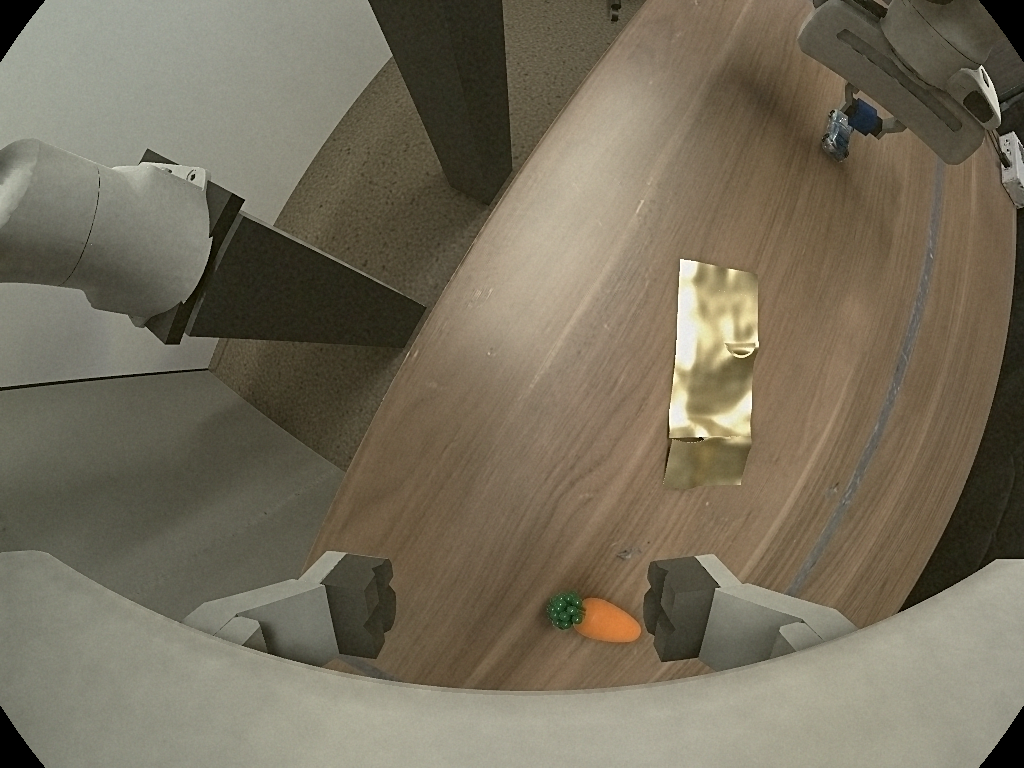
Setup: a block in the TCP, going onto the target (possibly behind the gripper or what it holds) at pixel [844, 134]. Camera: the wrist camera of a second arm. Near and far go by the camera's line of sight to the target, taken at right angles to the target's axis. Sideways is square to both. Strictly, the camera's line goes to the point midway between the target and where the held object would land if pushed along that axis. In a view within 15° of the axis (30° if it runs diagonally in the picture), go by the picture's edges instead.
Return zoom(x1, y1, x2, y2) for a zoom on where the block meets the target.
zoom(810, 60, 910, 160)
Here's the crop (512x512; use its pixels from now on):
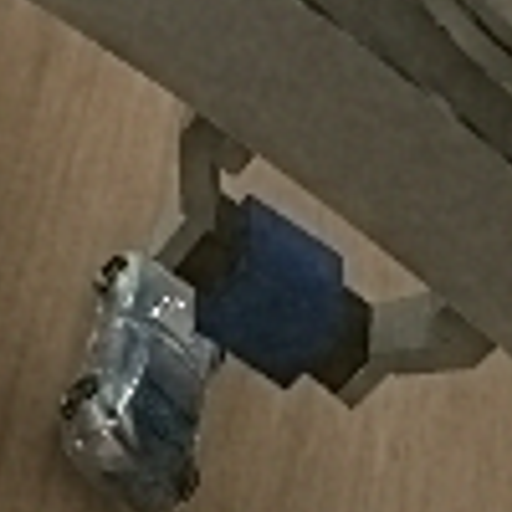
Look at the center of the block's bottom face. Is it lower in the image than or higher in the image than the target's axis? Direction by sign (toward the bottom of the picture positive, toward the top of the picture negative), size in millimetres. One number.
-2.6
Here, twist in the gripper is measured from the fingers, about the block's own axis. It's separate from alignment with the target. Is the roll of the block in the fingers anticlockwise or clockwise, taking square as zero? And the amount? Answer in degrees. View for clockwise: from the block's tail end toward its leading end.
7° anticlockwise
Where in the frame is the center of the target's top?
(174, 382)
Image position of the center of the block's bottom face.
(240, 323)
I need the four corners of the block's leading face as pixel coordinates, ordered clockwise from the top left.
(194, 255), (287, 316), (286, 392), (191, 330)
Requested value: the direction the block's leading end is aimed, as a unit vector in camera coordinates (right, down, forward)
[0.15, 0.04, 0.99]
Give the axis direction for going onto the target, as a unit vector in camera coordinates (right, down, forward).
[0.02, -0.06, 1.00]
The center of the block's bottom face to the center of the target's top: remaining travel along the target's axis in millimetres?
25.9 mm
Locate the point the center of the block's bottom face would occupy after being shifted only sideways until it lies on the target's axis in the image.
(245, 334)
